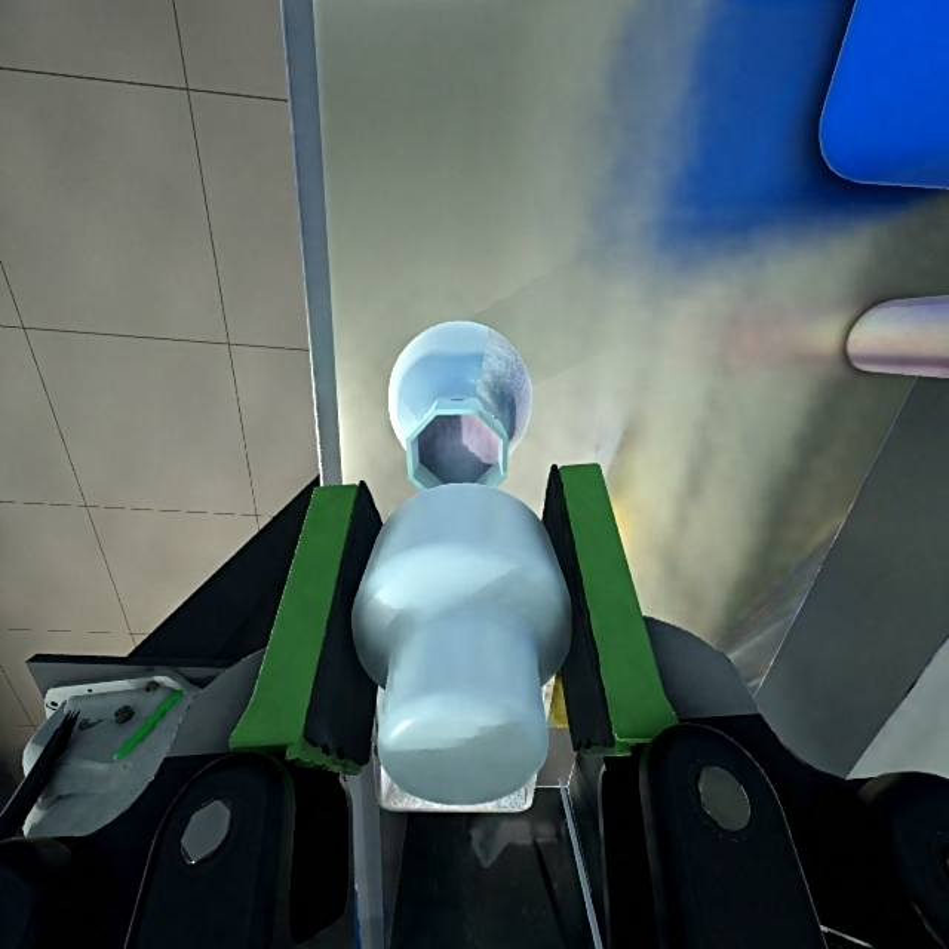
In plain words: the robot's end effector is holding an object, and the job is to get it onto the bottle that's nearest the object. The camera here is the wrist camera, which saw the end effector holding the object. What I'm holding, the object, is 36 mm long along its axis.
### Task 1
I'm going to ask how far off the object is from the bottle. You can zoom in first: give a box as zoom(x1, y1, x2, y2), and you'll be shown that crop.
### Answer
zoom(170, 310, 670, 810)
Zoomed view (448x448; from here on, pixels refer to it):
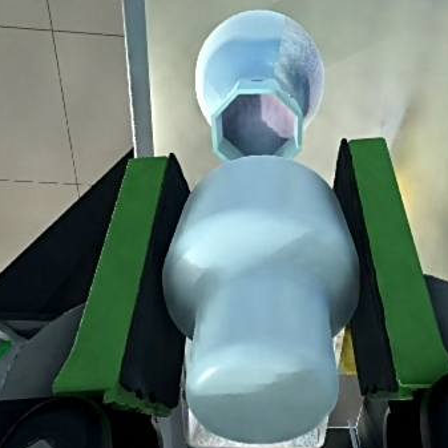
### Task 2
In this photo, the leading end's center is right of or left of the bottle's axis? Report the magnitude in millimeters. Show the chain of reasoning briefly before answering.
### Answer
Leading end at [262, 223], bottle at [257, 134]
Gap along the axis ≈ 30.9 mm
Pushed straight on, it lands at [263, 166]
Its miss has a component of 6.8 px right
Scale that way ≈ 3.25 px/mm
Offset = 6.8 / 3.25 = 2.1 mm
Final answer: 2.1 mm right
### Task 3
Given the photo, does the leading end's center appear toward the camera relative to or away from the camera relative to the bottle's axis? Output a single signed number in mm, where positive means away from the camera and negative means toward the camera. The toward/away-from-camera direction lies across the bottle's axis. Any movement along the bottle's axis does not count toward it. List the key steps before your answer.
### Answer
Leading end at [262, 223], bottle at [257, 134]
Gap along the axis ≈ 30.9 mm
Pushed straight on, it lands at [263, 166]
Its miss has a component of 31.6 px away from the camera
Scale that way ≈ 3.02 px/mm
Offset = 31.6 / 3.02 = 10.5 mm
Final answer: 10.5
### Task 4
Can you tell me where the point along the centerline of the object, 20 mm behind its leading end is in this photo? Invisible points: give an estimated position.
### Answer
[262, 296]
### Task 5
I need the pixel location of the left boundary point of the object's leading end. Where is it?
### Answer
[184, 222]
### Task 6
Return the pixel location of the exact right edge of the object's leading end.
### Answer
[339, 224]
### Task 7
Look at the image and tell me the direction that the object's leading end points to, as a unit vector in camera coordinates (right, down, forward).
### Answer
[-0.03, -0.38, 0.92]
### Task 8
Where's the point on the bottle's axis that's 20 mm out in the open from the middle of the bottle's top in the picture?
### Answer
[255, 160]
